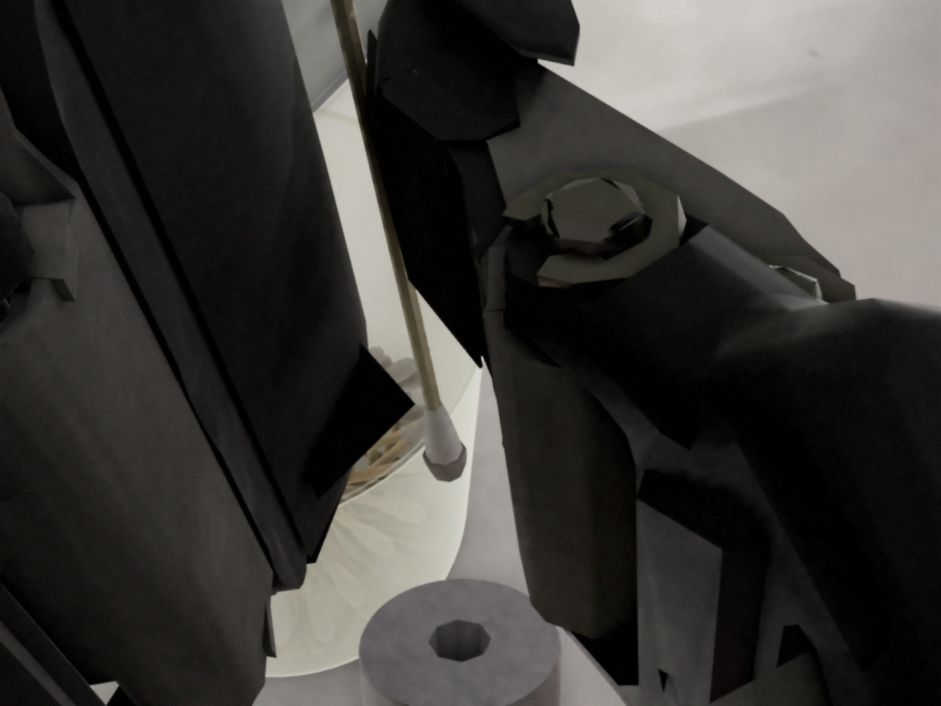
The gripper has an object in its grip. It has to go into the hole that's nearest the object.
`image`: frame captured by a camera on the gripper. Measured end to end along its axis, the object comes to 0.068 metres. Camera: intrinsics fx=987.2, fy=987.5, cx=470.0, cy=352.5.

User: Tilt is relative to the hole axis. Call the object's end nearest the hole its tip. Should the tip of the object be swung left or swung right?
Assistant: It should be swung left.

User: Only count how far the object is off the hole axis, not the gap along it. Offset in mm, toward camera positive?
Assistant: -4 mm

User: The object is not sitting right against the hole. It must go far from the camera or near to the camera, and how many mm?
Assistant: Near to the camera, by 4 mm.

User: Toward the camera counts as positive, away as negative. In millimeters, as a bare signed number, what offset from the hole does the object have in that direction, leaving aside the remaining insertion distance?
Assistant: -4

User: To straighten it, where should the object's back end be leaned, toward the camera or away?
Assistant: It should be leaned away from the camera.

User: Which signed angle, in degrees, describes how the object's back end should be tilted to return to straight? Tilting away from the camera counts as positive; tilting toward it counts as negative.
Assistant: +15°

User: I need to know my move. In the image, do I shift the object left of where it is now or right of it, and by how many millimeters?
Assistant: Right of it, 1 mm

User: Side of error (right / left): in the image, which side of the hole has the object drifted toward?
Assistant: Left

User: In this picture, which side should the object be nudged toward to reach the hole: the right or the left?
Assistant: It should be nudged toward the right.
